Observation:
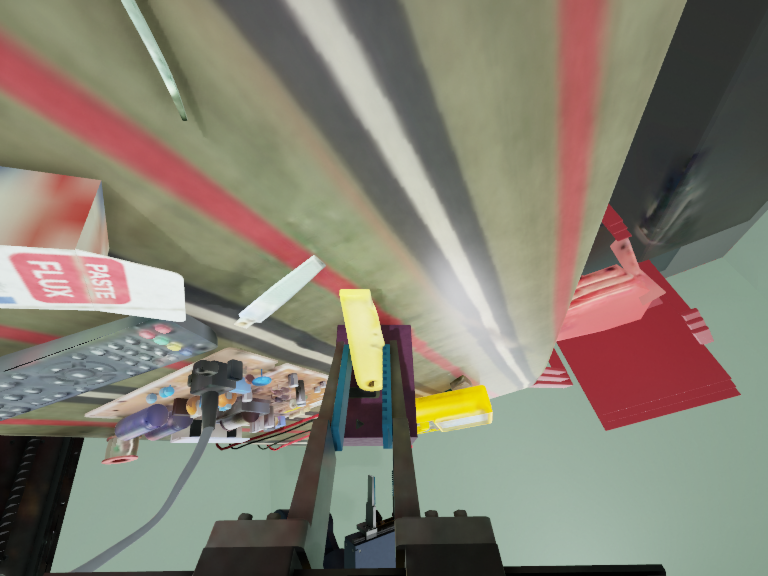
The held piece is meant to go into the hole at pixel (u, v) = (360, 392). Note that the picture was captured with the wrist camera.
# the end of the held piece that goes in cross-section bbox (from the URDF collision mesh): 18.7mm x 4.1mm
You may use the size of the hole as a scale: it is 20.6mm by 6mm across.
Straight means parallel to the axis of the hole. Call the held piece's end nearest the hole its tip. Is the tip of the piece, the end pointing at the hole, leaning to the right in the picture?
Yes

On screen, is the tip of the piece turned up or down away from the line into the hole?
down

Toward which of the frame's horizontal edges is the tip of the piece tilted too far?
Toward the bottom edge

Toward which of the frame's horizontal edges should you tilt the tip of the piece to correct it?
Toward the top edge

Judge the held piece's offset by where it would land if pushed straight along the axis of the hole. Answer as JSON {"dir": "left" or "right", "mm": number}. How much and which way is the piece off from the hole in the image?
{"dir": "right", "mm": 9}

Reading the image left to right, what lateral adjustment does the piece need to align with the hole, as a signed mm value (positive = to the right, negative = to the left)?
-9 mm

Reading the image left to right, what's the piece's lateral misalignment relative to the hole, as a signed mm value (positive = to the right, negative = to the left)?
+9 mm
